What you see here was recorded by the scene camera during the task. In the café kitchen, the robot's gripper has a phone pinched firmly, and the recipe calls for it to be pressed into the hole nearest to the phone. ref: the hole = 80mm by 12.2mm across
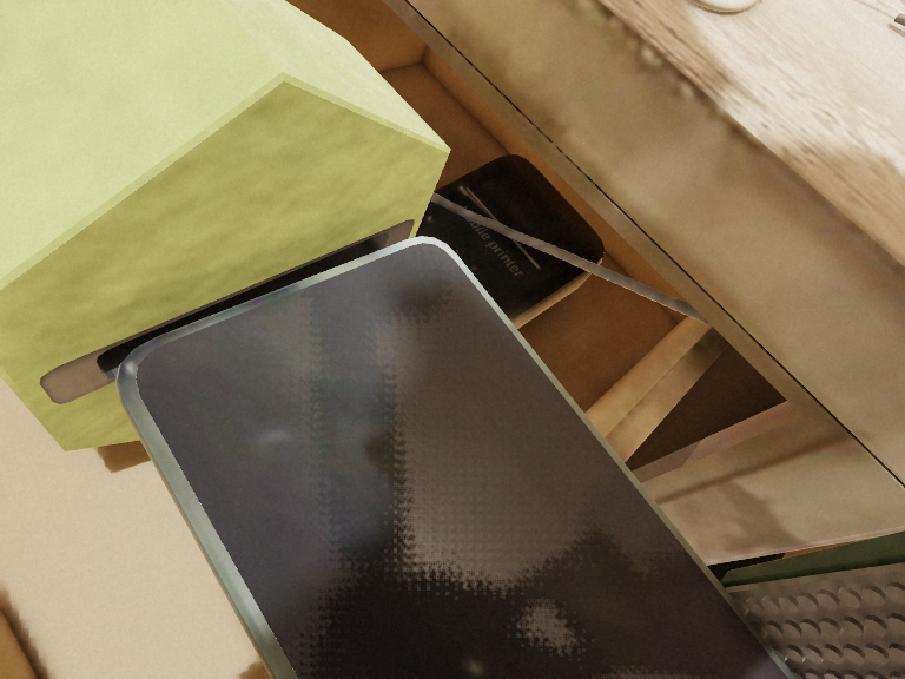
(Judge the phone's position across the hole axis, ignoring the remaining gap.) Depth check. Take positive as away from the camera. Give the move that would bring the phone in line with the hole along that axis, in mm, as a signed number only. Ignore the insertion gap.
+19
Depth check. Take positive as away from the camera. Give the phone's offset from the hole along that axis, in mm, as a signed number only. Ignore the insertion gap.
-19
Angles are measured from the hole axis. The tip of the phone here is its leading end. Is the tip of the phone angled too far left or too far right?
Too far right
